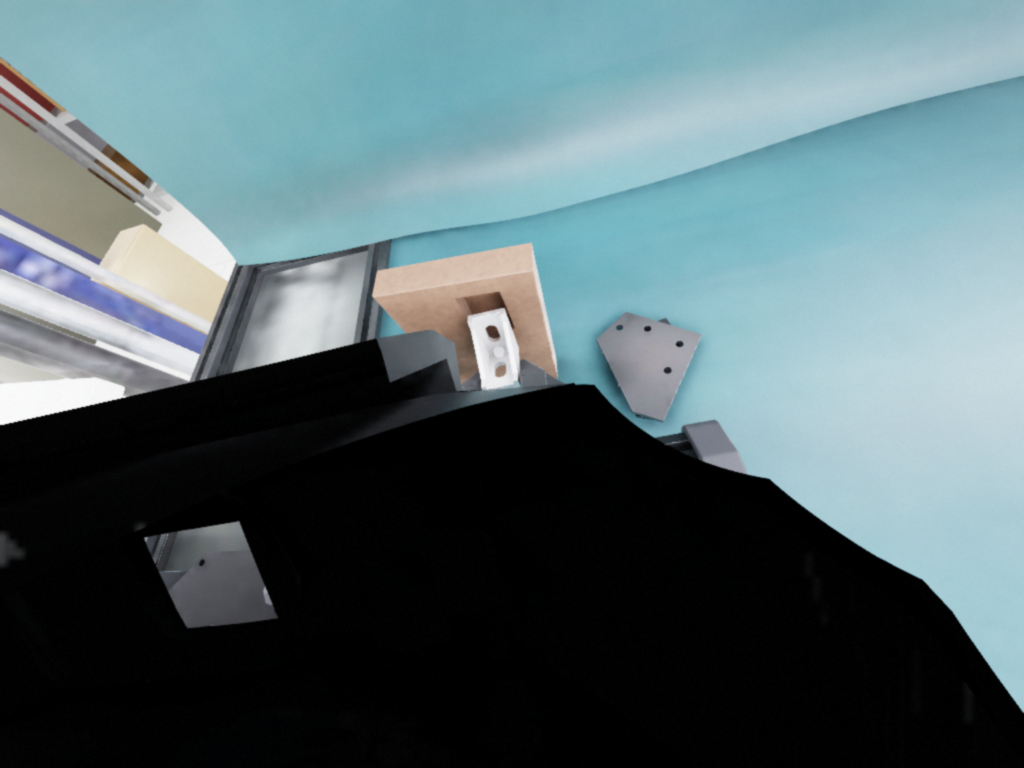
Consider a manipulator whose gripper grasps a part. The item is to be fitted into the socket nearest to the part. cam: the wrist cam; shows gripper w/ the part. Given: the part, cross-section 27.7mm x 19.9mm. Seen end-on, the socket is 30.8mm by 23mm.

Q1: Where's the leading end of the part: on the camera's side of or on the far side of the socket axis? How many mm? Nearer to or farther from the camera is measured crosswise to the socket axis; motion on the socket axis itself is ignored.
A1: far side, 6.7 mm
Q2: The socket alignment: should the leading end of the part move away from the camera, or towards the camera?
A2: towards
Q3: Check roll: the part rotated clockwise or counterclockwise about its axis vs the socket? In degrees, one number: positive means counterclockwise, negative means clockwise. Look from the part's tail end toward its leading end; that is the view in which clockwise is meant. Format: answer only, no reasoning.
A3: 1.6
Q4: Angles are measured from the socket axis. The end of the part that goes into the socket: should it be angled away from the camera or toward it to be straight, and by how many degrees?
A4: Toward the camera, 17.4°
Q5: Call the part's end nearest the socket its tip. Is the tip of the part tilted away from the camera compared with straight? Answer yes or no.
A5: yes
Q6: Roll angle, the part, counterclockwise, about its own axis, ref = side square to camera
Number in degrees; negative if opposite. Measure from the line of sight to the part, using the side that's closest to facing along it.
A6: 16.8
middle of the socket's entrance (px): (486, 314)
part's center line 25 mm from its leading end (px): (493, 367)
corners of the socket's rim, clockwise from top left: (453, 298), (500, 291), (514, 328), (474, 333)
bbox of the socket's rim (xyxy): [453, 291, 514, 333]
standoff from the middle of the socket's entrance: 6.6 mm
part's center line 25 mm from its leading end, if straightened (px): (493, 376)
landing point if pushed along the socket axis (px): (494, 322)
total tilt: 17.4 deg
